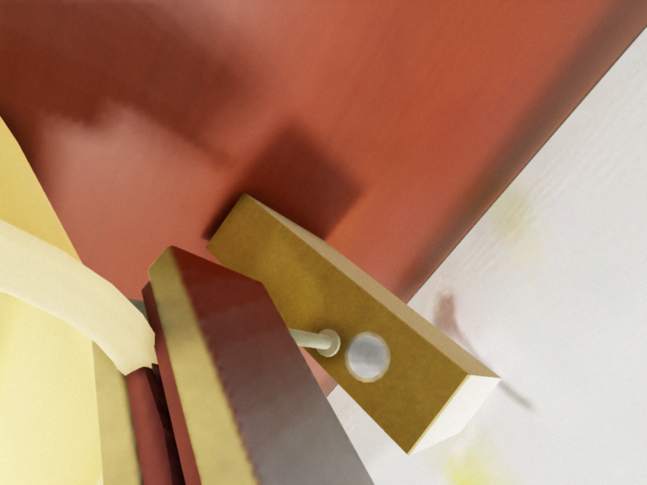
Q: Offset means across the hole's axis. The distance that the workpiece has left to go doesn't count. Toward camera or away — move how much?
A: 6.9 mm toward the camera.
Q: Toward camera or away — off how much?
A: 6.9 mm away from the camera.
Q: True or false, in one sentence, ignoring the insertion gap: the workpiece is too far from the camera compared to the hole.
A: True, it is too far from the camera.
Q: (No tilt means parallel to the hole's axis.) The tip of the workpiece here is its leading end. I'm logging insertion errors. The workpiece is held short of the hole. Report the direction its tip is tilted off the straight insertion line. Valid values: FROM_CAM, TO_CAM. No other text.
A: TO_CAM
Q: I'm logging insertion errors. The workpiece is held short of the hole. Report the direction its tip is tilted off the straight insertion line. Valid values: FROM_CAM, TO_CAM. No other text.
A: TO_CAM
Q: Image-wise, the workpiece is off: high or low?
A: High
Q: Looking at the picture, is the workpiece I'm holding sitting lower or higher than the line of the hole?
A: higher
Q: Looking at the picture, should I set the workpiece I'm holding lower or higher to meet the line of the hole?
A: lower
